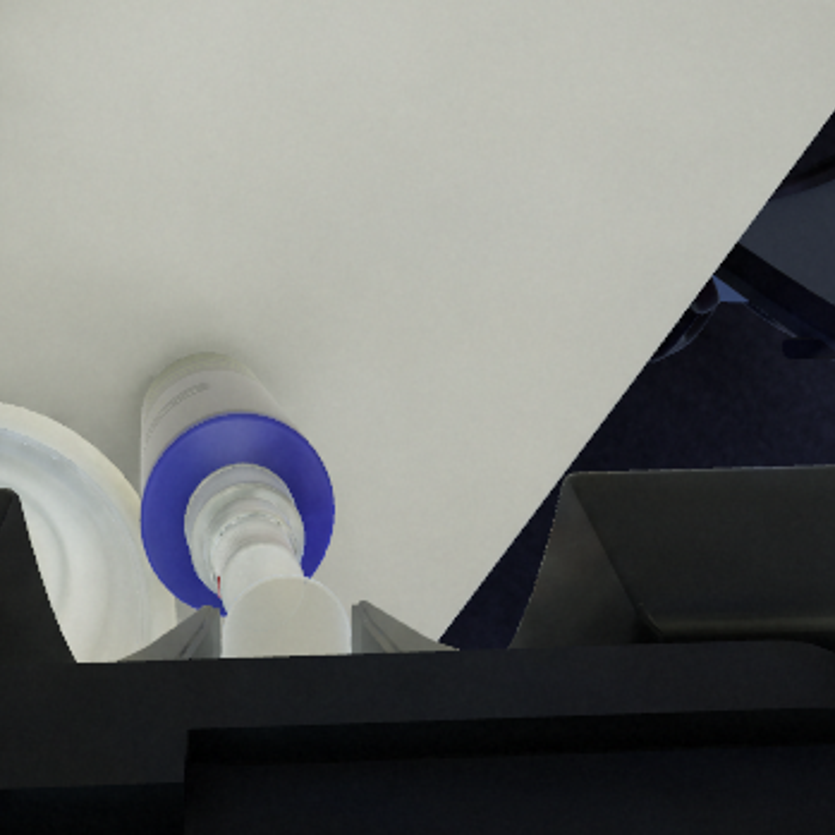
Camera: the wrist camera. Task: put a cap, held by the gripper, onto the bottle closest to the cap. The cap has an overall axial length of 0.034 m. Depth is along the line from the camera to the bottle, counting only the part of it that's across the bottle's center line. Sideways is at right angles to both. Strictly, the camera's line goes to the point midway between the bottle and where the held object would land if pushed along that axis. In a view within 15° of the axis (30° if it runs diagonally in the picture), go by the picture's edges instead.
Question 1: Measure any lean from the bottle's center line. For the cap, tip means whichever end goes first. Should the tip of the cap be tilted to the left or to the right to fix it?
The tip should be tilted to the left.
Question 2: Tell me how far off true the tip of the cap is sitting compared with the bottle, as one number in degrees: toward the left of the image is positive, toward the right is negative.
-10°
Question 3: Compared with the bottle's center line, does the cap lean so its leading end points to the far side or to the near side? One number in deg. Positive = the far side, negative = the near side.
-4
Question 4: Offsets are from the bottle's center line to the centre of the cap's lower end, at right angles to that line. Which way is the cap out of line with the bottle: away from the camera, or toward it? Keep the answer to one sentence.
It is out of line toward the camera.
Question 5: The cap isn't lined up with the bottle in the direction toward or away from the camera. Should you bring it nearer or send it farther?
Farther
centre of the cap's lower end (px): (286, 637)
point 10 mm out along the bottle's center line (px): (270, 607)
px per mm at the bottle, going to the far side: 5.0
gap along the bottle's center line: 28.9 mm
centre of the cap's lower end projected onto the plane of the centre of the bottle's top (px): (264, 577)
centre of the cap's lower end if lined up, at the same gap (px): (285, 650)
